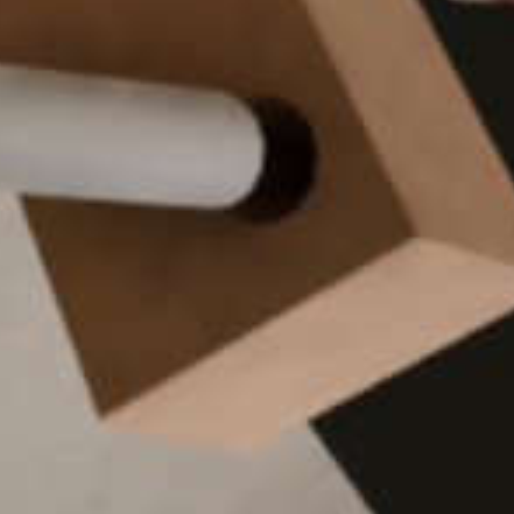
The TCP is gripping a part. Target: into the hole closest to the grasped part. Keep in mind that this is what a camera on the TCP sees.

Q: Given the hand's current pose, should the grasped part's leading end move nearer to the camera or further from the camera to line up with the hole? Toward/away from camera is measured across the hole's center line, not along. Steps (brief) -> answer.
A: Leading end at (223, 150), hole at (258, 160)
Gap along the axis ≈ 6.5 mm
Pushed straight in, it lands at (281, 168)
Its miss has a component of 24.8 px nearer to the camera
Scale that way ≈ 12.64 px/mm
Offset = 24.8 / 12.64 = 2.0 mm
=> further
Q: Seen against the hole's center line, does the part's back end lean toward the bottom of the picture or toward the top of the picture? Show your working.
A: Leading end at (223, 150)
10 mm back along its center line: (125, 140)
If it were straight, that would be at (128, 120)
The difference has a component of 19.9 px toward the bottom of the picture
At about 15.42 px/mm, that's 19.9 / 15.42 = 1.3 mm
Its back end leans asin(1.3 / 10) = 7° that way, so its leading end points toward the top of the picture
=> down
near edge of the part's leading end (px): (272, 165)
